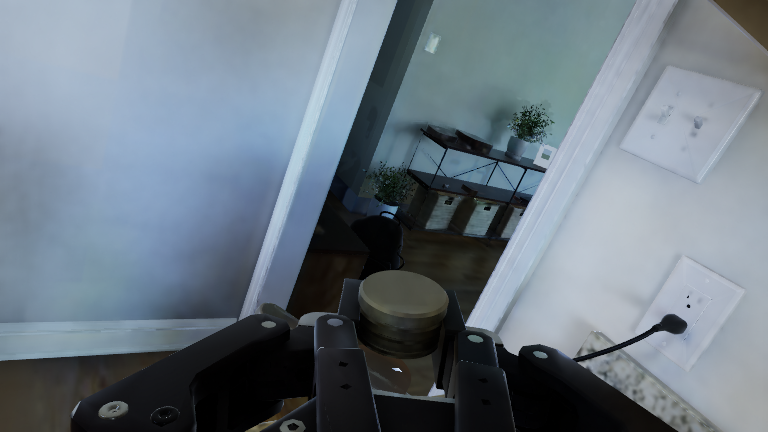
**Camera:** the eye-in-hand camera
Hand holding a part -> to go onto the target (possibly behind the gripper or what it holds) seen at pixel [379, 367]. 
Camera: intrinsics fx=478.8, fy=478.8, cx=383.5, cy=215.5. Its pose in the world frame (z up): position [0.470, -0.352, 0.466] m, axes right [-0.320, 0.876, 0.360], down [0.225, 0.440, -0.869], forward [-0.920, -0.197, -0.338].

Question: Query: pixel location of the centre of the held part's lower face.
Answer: (397, 331)

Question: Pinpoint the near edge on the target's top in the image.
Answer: (370, 388)

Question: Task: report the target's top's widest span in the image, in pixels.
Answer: 68 px

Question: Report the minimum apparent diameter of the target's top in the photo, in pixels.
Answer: 41 px

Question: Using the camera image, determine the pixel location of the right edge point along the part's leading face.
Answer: (440, 343)

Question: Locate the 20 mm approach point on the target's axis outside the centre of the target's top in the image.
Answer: (400, 324)

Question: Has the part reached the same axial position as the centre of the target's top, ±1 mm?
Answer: No

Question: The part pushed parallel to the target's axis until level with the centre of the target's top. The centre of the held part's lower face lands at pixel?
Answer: (381, 367)

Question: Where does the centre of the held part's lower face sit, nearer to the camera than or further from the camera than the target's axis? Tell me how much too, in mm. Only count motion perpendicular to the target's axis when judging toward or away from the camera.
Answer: Further, 1 mm

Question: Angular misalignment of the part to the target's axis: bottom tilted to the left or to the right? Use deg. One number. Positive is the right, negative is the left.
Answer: 13

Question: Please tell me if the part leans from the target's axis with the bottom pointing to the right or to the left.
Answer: Right

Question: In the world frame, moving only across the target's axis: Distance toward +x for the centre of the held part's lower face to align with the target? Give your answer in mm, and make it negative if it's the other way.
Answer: 1

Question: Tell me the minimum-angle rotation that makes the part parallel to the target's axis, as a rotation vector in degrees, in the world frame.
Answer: [-13, -4, 0]

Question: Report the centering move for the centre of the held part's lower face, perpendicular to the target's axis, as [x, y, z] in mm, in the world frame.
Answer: [0.7, -0.3, 0.0]

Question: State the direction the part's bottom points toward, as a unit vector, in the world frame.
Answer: [-0.08, 0.23, -0.97]
